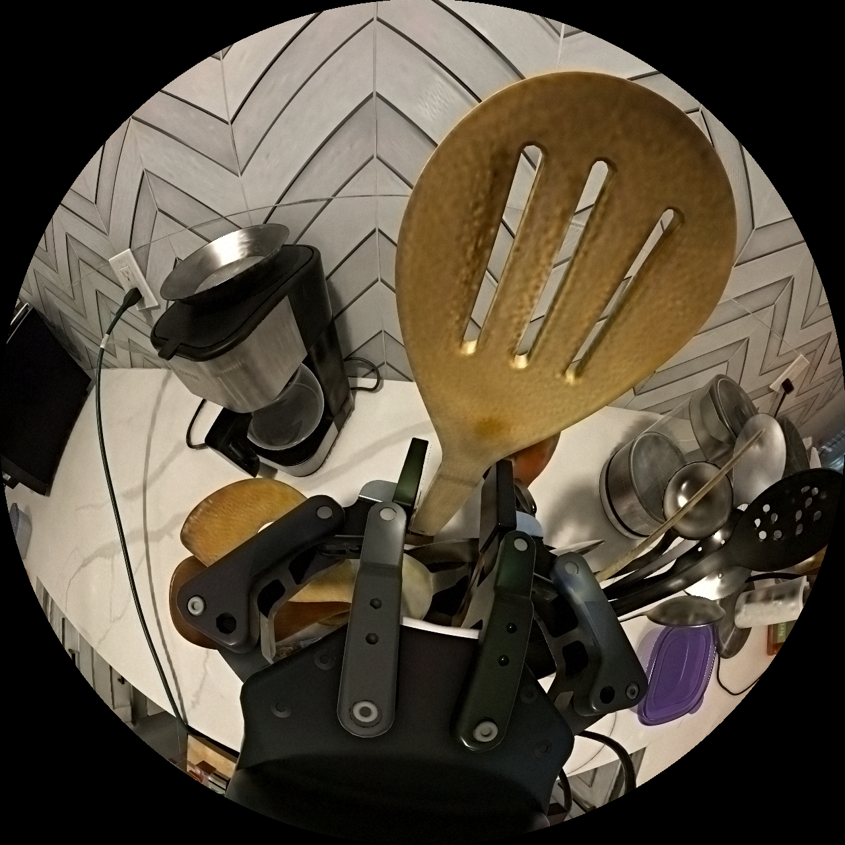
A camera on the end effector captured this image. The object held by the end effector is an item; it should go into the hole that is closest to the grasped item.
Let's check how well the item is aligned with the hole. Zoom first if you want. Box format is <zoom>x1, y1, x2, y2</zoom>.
<zoom>350, 470, 450, 570</zoom>
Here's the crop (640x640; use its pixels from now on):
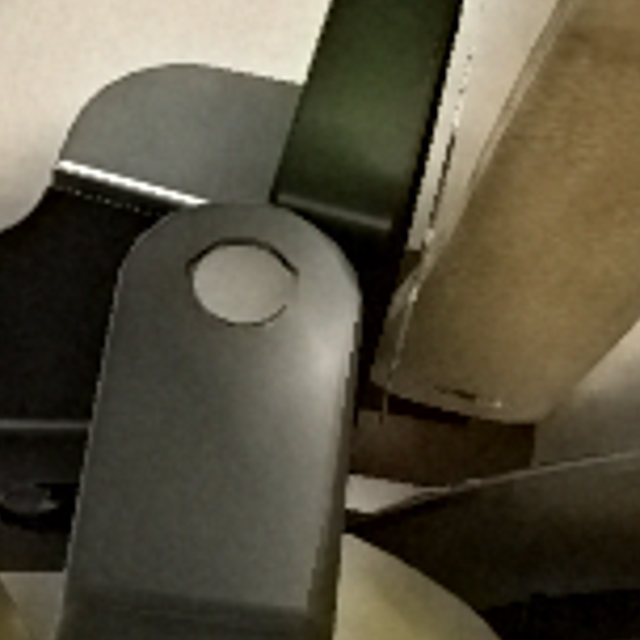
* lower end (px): [449, 392]
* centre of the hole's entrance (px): [380, 381]
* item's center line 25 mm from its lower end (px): [466, 364]
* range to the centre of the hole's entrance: 32.1 cm
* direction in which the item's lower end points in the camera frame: [-0.10, 0.50, 0.86]
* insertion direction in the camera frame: [-0.04, 0.52, 0.86]
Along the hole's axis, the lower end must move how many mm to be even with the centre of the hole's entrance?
Can't tell exactly from nearly end-on: about 4 to 37 mm. A look from the side would help.
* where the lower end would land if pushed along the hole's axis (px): [444, 420]
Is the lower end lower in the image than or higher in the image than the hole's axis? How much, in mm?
6.6 mm lower
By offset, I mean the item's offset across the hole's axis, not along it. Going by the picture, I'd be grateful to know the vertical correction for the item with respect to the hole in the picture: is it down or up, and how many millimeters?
Up, 6.6 mm
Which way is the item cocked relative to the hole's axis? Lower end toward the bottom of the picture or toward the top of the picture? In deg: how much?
1° up
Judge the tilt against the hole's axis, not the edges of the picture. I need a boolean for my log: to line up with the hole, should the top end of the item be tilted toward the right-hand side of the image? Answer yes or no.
no
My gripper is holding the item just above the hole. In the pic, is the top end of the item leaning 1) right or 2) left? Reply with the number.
1
